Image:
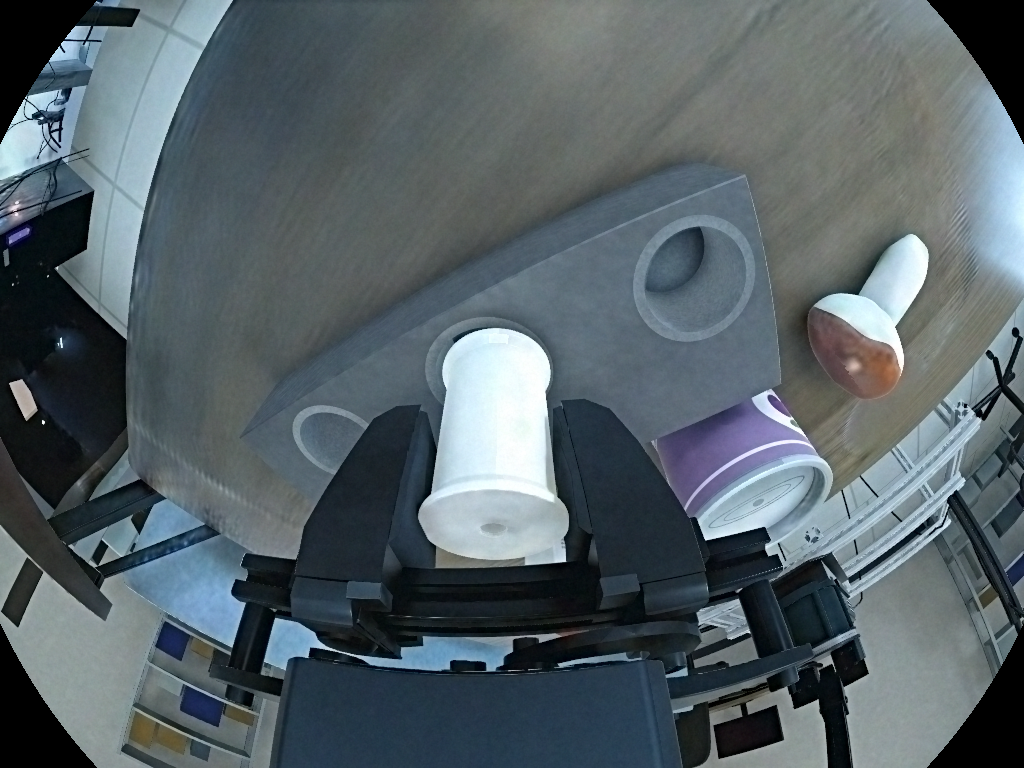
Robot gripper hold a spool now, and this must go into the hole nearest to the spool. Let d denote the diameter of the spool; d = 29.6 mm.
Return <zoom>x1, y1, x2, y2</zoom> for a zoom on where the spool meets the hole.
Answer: <zoom>300, 300, 660, 660</zoom>
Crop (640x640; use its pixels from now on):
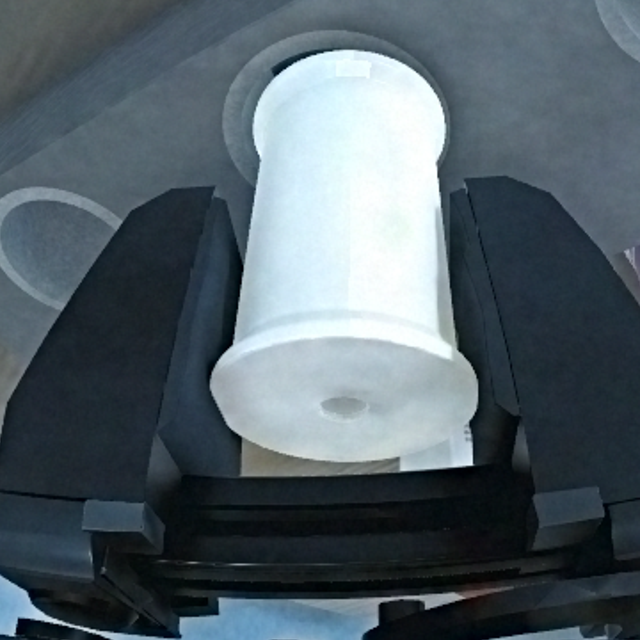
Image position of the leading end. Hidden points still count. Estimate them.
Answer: (349, 129)
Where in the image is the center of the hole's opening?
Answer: (335, 133)
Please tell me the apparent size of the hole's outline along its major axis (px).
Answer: 190
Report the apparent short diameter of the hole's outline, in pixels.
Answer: 156
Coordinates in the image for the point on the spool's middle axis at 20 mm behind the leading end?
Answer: (347, 223)
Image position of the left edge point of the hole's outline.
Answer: (241, 125)
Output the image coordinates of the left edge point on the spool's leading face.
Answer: (254, 123)
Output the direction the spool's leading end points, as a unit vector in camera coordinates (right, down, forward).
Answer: [-0.02, -0.65, 0.76]
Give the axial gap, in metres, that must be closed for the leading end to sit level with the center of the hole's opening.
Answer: 0.003 m
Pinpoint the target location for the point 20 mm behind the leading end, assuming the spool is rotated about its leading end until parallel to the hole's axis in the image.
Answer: (343, 215)
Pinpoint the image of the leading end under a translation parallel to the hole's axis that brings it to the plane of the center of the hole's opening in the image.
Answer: (349, 119)
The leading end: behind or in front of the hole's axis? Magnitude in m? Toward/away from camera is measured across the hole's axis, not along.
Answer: 0.003 m in front
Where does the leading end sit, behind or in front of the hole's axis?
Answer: In front
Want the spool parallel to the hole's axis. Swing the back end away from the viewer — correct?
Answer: No
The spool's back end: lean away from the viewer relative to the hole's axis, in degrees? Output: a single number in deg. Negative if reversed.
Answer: 5
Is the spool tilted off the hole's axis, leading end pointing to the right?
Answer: No
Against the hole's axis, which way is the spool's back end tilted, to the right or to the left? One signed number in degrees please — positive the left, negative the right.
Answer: -2
